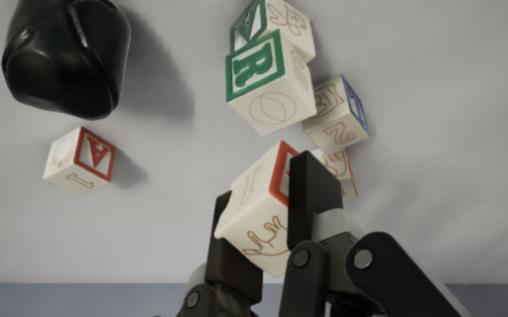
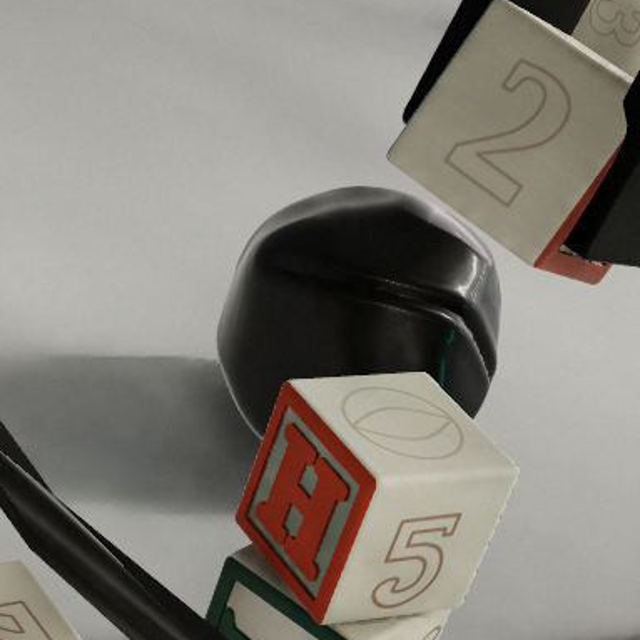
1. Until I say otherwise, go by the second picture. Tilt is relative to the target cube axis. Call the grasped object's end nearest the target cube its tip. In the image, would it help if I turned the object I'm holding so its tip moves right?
Yes
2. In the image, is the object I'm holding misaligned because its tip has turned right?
No
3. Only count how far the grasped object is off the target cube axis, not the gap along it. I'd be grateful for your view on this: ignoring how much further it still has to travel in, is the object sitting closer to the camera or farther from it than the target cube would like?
closer
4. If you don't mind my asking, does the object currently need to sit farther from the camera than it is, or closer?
farther
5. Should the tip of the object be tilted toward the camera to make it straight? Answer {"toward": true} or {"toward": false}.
{"toward": false}
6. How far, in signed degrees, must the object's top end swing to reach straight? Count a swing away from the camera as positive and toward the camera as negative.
-17°
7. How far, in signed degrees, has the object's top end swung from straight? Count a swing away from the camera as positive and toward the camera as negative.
+17°
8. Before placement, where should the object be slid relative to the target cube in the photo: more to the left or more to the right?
It should be slid more to the left.
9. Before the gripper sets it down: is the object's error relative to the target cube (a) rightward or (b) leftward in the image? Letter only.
a
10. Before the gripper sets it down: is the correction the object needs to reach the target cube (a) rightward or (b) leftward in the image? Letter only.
b
